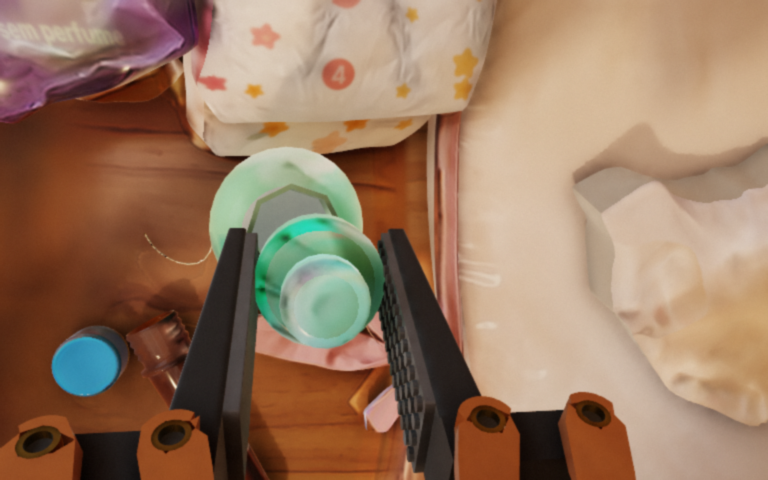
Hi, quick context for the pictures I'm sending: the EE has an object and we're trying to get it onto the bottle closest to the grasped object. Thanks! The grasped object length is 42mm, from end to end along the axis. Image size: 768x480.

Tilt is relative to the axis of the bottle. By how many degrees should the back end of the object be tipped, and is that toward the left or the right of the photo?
3.4°, toward the right.

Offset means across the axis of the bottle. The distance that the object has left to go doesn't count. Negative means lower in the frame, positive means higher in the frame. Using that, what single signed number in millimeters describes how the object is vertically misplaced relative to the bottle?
-11.2 mm

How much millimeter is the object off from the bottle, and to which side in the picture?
5.7 mm to the right

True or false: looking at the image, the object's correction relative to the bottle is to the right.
False

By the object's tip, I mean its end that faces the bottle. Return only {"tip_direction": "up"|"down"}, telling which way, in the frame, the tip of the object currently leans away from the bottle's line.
{"tip_direction": "up"}

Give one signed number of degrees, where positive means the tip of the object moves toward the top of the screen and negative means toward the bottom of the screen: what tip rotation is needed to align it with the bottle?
-2.6
